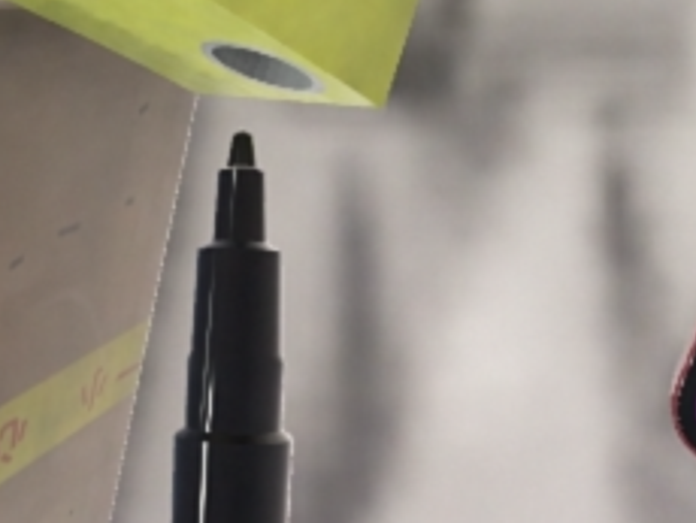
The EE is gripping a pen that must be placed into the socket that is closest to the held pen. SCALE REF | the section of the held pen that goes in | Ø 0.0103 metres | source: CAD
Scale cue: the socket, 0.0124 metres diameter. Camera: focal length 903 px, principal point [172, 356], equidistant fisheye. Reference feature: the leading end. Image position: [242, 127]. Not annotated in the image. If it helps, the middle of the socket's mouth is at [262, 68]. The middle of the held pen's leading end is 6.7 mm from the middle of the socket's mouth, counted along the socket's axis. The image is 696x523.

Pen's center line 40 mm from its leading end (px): [232, 460]
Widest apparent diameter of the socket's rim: 107 px
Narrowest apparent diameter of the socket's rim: 27 px
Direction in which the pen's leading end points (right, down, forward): [0.03, -1.00, -0.05]
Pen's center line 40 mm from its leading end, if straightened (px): [132, 441]
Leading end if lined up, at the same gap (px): [244, 120]
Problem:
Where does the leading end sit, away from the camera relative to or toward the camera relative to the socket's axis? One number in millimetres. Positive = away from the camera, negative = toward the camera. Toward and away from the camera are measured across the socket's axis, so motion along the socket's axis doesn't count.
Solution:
4
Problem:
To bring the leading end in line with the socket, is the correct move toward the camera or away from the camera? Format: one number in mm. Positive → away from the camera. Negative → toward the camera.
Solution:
-4
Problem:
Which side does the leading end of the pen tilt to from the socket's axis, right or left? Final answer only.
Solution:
Left
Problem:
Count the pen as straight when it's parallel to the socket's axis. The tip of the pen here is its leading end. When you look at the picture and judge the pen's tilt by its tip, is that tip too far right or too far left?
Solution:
The tip is too far left.
